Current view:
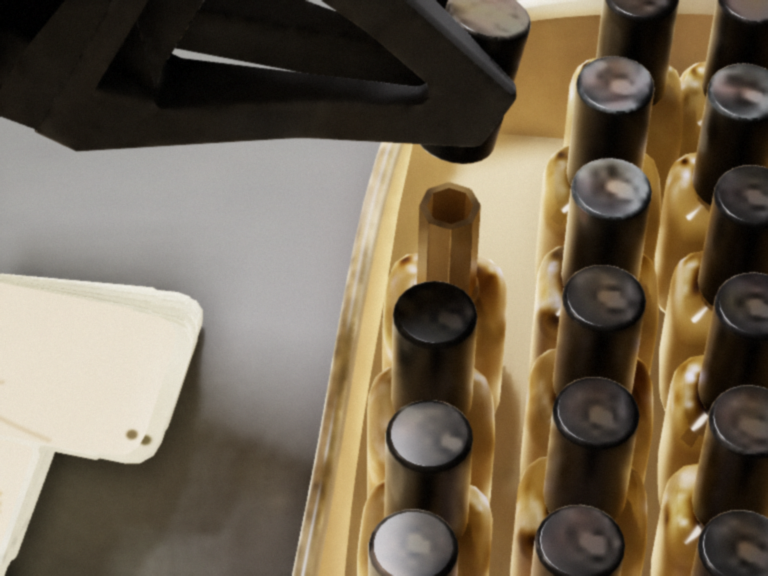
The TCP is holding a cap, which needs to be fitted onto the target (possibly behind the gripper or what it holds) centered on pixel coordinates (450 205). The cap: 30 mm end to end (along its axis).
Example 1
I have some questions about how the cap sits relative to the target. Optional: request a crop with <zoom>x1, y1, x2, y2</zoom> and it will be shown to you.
<zoom>310, 0, 610, 300</zoom>
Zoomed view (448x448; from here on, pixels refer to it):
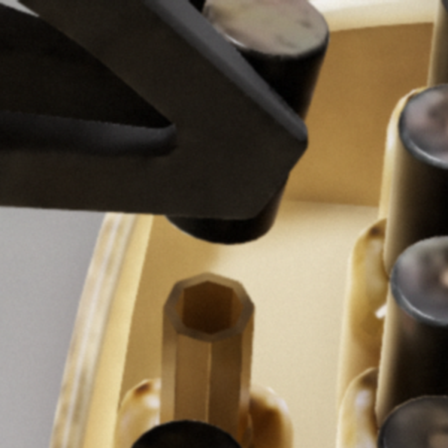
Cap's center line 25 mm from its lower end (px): (259, 47)
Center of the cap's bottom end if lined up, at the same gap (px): (213, 207)
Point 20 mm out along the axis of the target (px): (213, 206)
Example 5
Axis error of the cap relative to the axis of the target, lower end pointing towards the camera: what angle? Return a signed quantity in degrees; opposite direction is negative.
12
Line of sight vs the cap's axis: 53°
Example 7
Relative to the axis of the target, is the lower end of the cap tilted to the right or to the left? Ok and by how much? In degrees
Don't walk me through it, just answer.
Left, 11°
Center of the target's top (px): (209, 307)
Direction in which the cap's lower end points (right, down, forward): [-0.20, 0.73, 0.65]
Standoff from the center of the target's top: 19.9 mm
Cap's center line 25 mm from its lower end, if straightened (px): (219, 72)
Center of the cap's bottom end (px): (213, 208)
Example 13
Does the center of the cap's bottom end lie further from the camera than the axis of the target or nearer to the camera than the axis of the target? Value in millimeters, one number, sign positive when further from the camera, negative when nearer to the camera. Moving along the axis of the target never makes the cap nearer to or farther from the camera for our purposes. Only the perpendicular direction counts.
-0.1
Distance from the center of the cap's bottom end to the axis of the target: 0.1 mm
